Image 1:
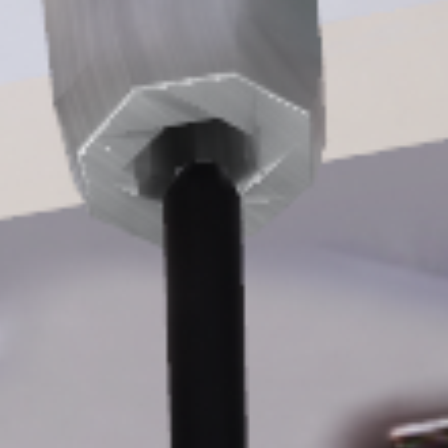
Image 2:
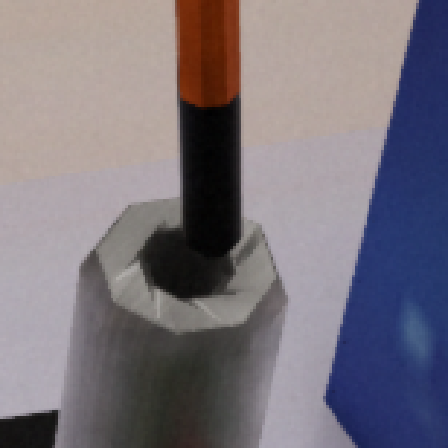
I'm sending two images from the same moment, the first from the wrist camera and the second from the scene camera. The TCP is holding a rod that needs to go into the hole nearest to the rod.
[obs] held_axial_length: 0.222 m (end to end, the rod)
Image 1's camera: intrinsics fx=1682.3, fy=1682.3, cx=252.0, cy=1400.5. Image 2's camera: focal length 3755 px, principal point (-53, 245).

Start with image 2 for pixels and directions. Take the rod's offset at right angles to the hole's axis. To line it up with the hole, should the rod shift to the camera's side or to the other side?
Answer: the camera's side

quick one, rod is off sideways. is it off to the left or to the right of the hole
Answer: to the right

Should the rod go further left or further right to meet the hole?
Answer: left

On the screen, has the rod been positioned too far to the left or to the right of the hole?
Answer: It has been positioned too far to the right.

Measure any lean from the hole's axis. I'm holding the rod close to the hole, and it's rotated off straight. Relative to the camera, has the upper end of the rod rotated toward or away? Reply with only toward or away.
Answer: away

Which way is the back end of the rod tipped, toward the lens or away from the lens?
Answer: Away from the lens

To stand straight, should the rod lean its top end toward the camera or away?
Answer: toward

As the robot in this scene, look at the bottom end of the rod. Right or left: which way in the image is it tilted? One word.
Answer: right

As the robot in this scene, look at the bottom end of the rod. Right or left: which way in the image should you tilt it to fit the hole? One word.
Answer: left

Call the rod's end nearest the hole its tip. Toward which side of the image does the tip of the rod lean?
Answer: Right
